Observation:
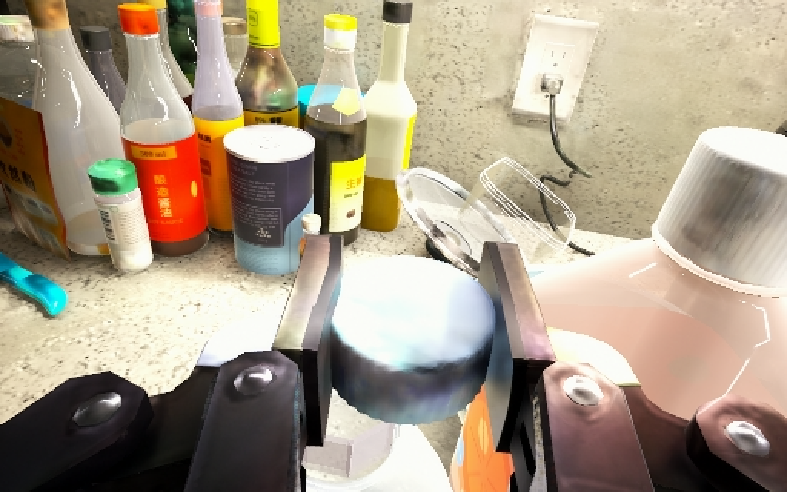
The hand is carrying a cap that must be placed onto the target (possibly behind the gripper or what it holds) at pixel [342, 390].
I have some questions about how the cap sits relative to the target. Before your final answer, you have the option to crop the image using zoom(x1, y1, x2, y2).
zoom(170, 62, 600, 492)
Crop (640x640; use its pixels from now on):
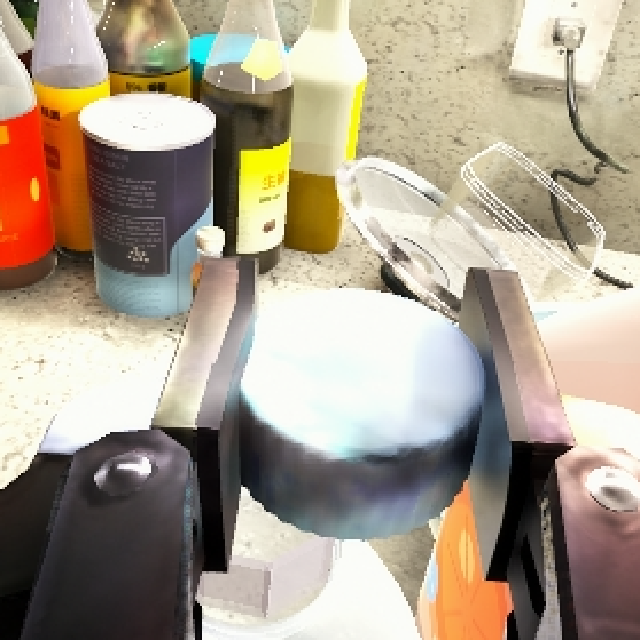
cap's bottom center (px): (350, 439)
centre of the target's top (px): (256, 488)
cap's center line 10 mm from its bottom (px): (355, 384)
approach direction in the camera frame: [-0.10, 0.82, 0.56]
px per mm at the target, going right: 6.9
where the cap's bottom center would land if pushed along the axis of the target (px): (340, 500)
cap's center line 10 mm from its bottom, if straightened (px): (359, 385)
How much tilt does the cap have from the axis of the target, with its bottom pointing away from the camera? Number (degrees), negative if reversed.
0
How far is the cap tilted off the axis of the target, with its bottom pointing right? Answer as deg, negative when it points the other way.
3
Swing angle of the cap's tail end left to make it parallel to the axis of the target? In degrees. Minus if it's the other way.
-3
